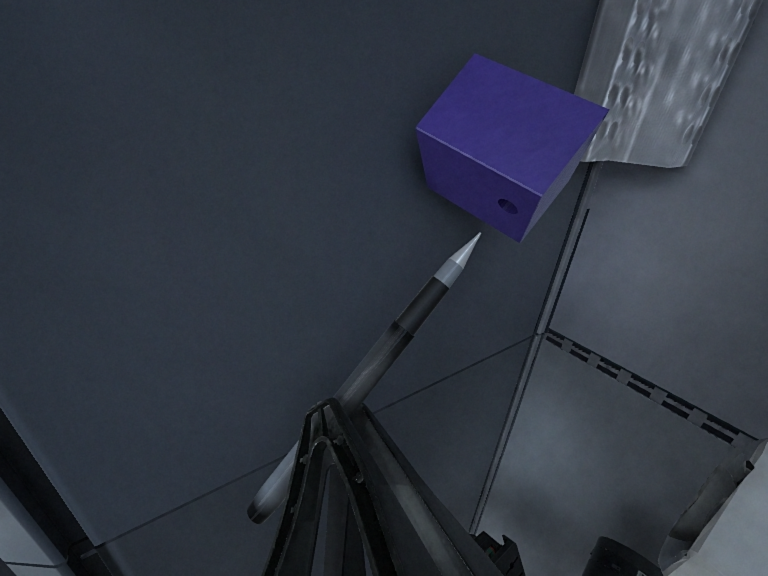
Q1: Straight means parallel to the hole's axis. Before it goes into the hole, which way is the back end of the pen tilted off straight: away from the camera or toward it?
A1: The back end is tilted 2° away from the camera.
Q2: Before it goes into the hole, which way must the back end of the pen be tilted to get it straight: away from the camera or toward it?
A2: The back end must be tilted 2° toward the camera.
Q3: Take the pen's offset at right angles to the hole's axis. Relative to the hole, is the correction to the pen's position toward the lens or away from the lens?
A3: Away from the lens
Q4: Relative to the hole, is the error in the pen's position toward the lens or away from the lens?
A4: Toward the lens
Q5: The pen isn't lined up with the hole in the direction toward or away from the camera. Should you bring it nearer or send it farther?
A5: Farther
